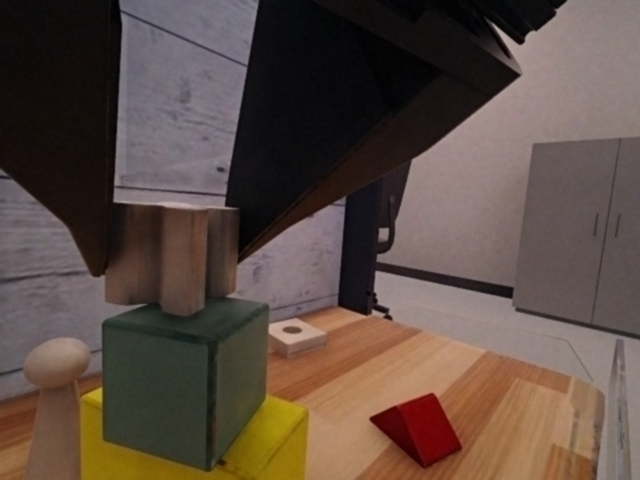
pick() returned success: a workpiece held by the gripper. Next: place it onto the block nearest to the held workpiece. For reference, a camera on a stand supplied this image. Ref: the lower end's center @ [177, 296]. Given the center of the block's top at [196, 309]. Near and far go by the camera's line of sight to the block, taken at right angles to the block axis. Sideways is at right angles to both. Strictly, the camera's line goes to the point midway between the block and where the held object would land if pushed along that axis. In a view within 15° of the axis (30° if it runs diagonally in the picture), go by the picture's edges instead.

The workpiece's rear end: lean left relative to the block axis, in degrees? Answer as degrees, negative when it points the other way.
0
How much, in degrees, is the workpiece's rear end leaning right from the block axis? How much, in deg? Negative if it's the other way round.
0
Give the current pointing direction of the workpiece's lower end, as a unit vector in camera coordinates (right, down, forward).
[-0.08, 0.99, 0.13]
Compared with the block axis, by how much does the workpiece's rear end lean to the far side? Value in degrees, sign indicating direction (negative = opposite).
-2
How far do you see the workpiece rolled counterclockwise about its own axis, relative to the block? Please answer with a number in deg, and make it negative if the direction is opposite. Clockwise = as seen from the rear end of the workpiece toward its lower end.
2
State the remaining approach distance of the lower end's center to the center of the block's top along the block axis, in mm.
0.9 mm
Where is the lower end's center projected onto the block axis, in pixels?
[196, 305]
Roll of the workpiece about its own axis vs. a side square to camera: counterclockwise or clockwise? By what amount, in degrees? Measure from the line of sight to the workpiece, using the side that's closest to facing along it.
clockwise, 36 degrees
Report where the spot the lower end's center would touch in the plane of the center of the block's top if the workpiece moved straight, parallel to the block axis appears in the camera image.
[176, 299]
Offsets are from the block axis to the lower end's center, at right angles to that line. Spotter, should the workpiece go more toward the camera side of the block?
Yes
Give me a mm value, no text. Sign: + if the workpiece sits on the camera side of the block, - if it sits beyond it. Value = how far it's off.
-9.3
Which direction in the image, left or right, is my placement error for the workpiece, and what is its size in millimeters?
Left, 4.8 mm
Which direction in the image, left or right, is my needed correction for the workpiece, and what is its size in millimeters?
Right, 4.8 mm
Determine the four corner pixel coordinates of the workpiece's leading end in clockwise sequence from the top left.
[101, 303], [169, 280], [238, 290], [187, 318]
